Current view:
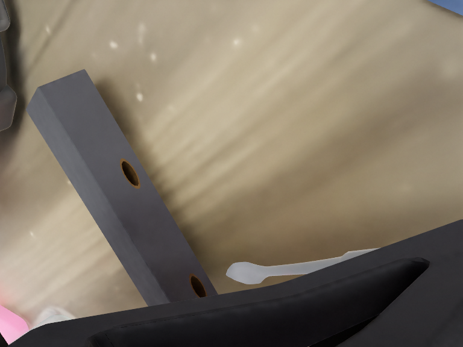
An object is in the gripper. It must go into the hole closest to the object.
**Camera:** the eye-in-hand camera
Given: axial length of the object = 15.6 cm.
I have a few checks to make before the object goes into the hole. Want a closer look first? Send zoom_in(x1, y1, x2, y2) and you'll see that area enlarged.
zoom_in(140, 190, 280, 330)
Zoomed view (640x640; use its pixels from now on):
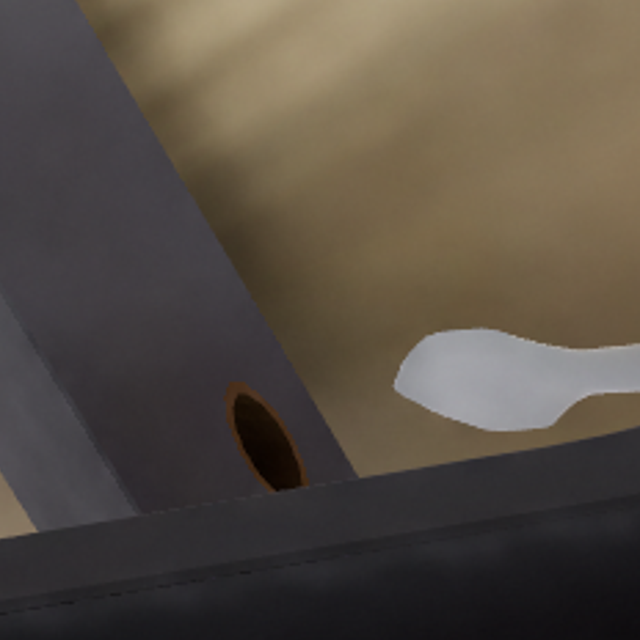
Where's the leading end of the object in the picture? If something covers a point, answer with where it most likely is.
(395, 388)
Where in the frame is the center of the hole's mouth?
(267, 446)
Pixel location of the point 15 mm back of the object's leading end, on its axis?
(526, 376)
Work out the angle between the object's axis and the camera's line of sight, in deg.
32
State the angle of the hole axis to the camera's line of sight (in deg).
29
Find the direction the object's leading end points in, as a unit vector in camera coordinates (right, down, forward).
[-0.53, 0.24, 0.81]
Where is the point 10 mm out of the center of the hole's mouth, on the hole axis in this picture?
(334, 453)
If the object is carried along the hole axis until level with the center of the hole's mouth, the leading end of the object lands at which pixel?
(234, 380)
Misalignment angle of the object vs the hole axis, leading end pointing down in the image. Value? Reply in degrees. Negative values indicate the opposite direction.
4
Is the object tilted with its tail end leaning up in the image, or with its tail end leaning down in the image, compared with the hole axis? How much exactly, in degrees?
4 degrees up
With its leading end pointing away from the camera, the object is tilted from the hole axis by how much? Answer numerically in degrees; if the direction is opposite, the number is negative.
1
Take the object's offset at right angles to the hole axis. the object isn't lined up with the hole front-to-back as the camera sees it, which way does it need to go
back, away from the camera
